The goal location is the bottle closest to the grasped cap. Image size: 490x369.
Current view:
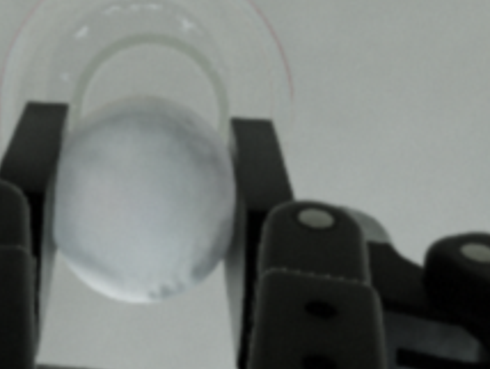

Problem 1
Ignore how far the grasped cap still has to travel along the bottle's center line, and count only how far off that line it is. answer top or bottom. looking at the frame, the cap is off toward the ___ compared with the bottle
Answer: bottom

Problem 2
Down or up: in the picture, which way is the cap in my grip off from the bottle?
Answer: down

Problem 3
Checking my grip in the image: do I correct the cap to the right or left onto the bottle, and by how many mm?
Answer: Right, 1 mm

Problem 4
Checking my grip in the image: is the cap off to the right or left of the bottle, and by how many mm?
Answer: Left, 1 mm

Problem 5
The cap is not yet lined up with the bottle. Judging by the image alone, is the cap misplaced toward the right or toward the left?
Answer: Toward the left

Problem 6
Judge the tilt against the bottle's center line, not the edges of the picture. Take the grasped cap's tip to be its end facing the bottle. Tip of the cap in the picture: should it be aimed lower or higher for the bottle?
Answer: lower

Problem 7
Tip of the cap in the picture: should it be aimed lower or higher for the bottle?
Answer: lower
